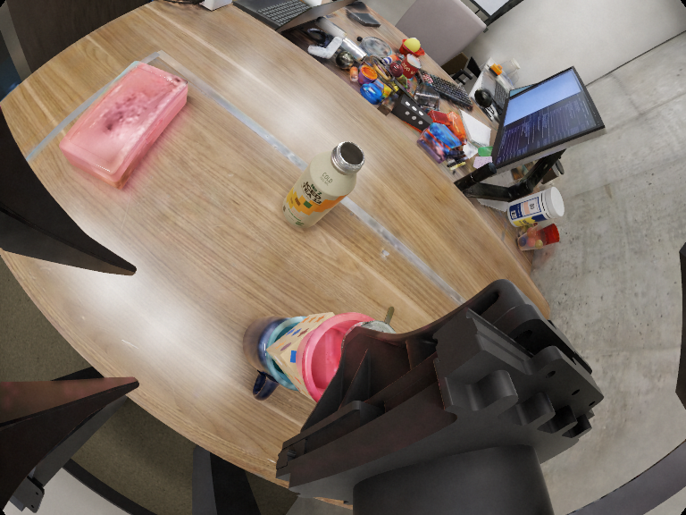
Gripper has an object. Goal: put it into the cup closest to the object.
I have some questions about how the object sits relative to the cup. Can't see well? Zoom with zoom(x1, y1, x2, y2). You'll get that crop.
zoom(220, 240, 450, 470)
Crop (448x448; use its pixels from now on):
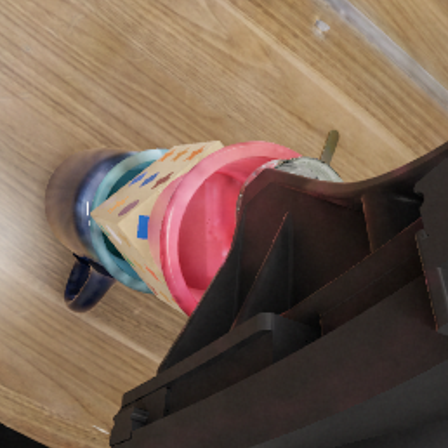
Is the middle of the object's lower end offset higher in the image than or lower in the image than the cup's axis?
higher
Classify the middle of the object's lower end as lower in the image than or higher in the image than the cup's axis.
higher
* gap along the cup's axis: 4.0 mm
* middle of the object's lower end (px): (281, 212)
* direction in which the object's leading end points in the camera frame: [-0.45, 0.22, 0.87]
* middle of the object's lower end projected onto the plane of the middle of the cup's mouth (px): (275, 212)
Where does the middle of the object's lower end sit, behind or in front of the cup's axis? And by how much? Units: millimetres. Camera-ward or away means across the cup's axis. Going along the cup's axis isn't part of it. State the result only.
behind, 3.8 mm
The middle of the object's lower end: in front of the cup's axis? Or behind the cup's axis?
behind
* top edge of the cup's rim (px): (274, 158)
